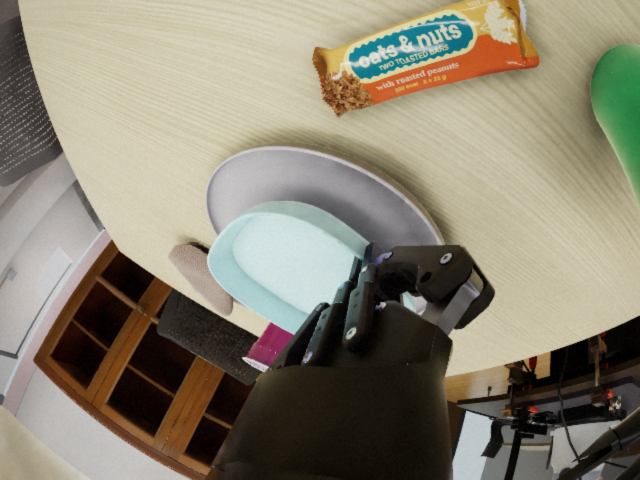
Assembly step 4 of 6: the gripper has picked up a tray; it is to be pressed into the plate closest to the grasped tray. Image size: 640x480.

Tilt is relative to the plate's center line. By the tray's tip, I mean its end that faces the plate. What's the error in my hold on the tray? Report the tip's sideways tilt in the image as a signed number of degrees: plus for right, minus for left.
-2°
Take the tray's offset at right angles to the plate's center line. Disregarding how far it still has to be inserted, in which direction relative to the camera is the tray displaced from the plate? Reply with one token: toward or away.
toward
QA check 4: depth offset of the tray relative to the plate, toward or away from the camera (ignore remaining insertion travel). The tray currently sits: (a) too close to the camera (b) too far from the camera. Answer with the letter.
a
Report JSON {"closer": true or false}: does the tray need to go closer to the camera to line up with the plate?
{"closer": false}
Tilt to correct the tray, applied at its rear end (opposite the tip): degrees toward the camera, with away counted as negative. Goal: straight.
-5°
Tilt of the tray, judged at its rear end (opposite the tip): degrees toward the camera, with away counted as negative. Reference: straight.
5°
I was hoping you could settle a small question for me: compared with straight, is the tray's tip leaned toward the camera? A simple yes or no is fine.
No
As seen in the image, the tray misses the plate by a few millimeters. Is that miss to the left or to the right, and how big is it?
To the right, 4 mm
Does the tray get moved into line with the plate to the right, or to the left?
left
